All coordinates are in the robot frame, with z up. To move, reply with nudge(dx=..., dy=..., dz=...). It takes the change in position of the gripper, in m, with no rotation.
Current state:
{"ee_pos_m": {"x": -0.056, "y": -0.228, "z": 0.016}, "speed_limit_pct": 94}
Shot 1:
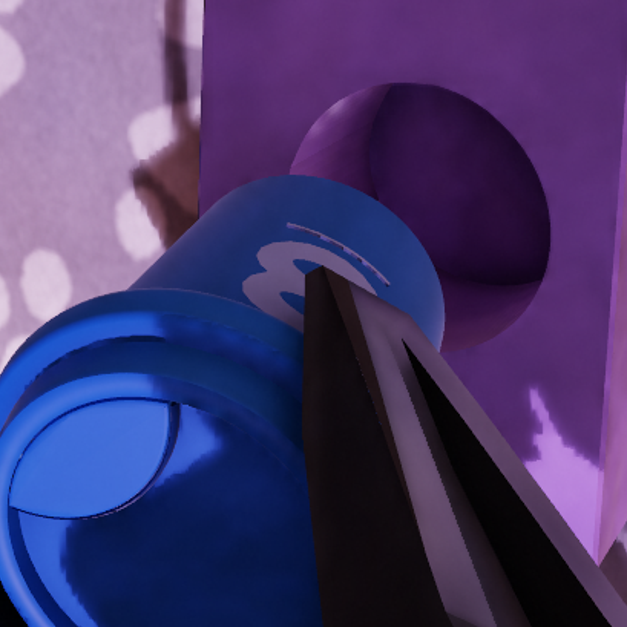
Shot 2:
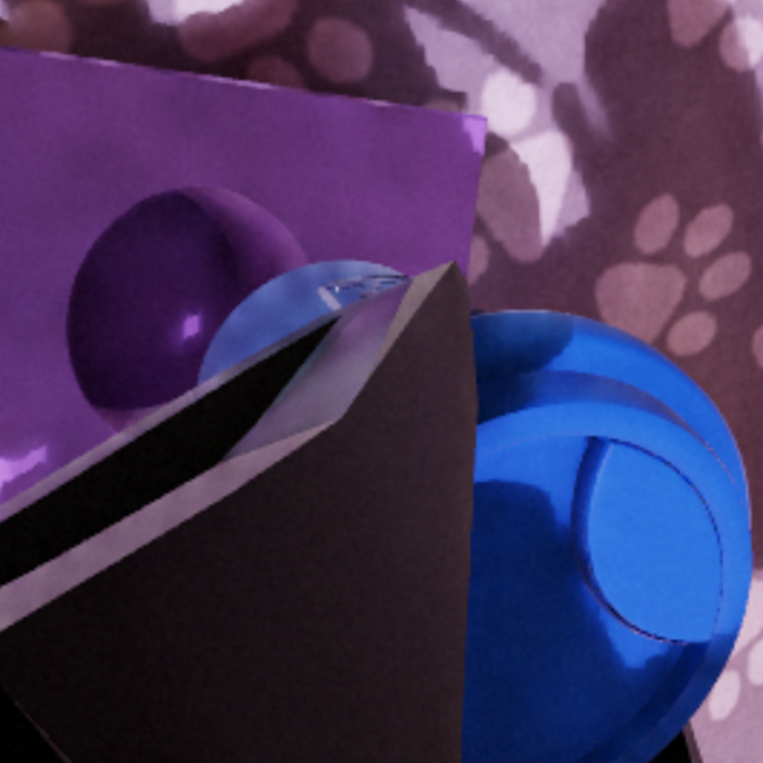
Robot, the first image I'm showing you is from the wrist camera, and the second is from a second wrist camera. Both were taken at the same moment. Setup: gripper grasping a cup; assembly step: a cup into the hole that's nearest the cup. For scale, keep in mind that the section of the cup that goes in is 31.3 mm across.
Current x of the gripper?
-0.056 m
